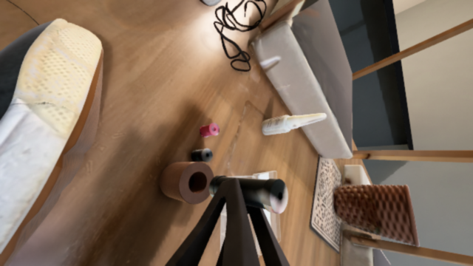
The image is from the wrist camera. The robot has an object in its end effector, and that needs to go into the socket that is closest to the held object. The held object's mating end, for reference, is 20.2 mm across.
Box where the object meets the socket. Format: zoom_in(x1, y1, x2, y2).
zoom_in(150, 100, 290, 240)
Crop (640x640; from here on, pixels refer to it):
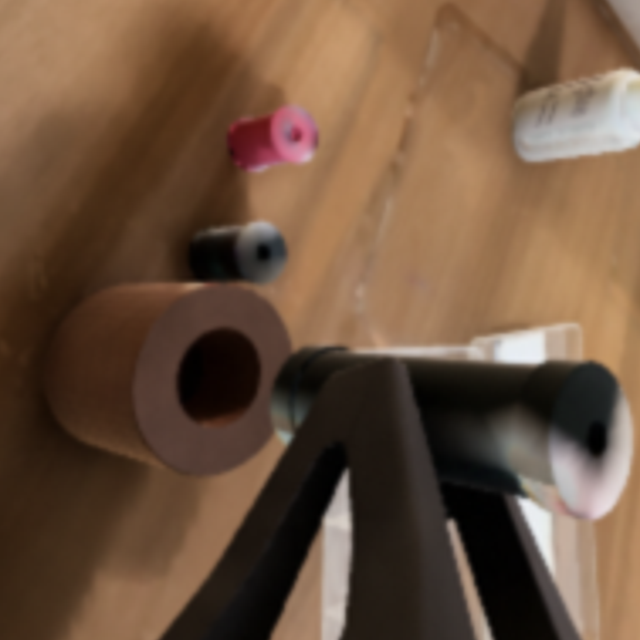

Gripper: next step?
Shift the object 1.7 mm up in the image. Then push it straight in.
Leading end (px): [311, 398]
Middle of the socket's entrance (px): [220, 376]
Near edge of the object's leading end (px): [268, 392]
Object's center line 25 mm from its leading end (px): [403, 411]
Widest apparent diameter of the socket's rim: 102 px
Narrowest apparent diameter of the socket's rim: 82 px
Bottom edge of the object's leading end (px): [302, 454]
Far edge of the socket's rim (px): [260, 382]
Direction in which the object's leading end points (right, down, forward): [-0.70, 0.14, 0.70]
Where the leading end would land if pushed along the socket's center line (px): [217, 384]
